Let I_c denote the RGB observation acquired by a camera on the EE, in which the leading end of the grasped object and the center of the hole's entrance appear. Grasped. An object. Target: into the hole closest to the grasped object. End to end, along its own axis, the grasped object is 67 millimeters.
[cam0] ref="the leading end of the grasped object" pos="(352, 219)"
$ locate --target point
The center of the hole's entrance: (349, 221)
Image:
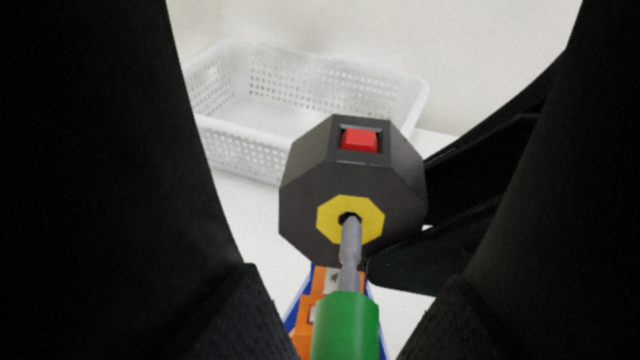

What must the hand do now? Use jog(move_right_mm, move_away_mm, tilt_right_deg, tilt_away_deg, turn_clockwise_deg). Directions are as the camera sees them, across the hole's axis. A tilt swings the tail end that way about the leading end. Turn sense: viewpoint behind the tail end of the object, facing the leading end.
jog(-0.7, 10.9, 0, 0, 0)
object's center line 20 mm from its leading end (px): (349, 269)
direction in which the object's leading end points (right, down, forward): [0.09, -0.61, 0.79]
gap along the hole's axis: 11 mm
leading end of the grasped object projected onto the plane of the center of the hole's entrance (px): (353, 196)
